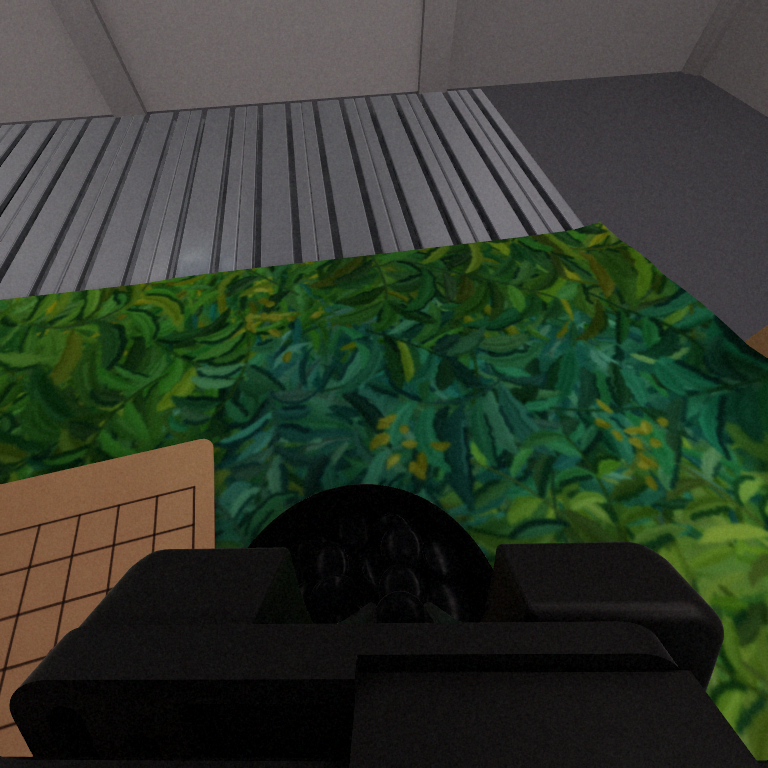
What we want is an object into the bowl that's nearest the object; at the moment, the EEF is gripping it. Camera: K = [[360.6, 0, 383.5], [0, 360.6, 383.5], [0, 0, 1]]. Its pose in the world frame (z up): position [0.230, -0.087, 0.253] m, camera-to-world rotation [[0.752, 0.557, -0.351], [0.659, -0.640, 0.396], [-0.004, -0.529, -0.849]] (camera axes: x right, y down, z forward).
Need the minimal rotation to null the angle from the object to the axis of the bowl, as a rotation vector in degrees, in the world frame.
[-3, 1, 0]
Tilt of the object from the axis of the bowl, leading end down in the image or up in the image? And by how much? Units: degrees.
Unclear from this view: probably between 39° up and 11° down. I'd look again from closer, or from another side.
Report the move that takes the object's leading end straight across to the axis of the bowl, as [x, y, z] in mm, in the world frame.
[-8.6, -14.9, 0.0]
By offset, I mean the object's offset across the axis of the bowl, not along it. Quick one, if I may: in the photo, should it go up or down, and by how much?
Down, 5.5 mm
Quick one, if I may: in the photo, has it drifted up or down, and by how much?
Up, 5.5 mm
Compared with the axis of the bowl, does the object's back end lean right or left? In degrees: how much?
Can't tell exactly from this view: somewhere between 30° left and 20° right. I'd look again from closer, or from another side.
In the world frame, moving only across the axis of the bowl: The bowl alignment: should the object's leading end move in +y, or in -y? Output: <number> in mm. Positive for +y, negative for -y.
-14.9
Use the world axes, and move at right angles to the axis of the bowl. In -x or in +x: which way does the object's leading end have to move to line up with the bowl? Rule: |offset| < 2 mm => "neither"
-x
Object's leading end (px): (400, 623)
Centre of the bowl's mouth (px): (360, 637)
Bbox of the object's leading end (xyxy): [372, 591, 428, 657]
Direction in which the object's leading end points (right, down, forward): [0.05, 0.50, 0.86]
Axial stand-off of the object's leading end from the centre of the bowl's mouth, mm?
Can't tell exactly from nearly end-on: about 6 to 25 mm. A side view would settle it.
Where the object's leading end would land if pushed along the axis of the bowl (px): (399, 621)
